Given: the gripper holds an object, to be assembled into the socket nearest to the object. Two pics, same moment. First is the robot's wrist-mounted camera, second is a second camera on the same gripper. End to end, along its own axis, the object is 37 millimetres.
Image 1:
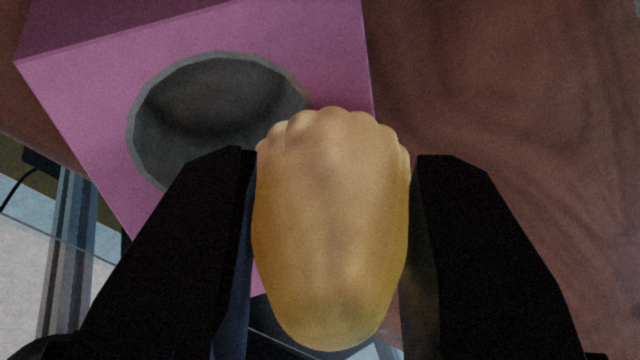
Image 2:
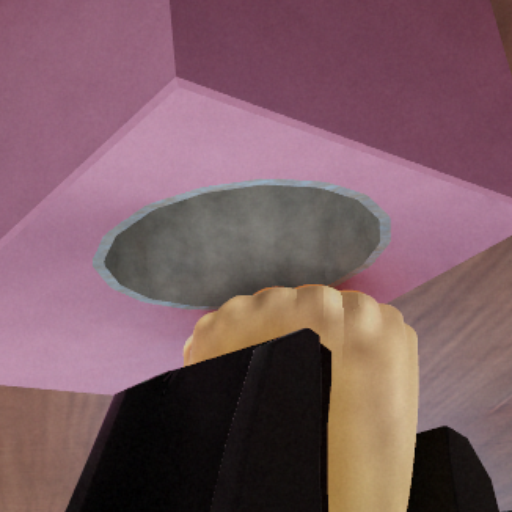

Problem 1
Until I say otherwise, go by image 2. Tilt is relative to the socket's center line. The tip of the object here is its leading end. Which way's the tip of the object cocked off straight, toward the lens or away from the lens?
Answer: Away
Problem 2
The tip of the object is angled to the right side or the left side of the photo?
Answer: It is angled to the right side.
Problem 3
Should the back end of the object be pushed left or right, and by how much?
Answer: Right, 6°
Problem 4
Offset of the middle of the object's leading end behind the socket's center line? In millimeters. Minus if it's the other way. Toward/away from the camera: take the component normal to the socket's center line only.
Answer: 19.8
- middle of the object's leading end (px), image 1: [328, 172]
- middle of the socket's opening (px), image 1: [223, 135]
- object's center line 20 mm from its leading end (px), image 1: [328, 247]
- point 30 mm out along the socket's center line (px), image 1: [246, 259]
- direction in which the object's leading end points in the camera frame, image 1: [0.01, -0.63, 0.77]
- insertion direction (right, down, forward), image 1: [-0.24, -0.66, 0.71]
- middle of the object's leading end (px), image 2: [302, 348]
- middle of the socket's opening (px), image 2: [246, 252]
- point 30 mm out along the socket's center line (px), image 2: [276, 509]
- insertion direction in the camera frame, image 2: [-0.16, -0.88, 0.45]
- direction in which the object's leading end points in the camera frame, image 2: [-0.06, -0.75, 0.66]
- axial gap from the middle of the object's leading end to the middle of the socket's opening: 5.8 mm
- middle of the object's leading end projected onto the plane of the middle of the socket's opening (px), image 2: [296, 308]
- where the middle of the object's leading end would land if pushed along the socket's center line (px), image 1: [321, 153]
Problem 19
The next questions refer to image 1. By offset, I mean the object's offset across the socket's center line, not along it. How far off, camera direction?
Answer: 11.2 mm too far from the camera.
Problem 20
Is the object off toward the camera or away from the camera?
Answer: away from the camera
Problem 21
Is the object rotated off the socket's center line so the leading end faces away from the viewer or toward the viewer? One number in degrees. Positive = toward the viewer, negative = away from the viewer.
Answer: -6
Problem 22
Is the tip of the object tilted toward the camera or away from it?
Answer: away
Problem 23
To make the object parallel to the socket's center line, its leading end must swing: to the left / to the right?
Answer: left
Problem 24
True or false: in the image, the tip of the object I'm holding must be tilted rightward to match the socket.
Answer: False
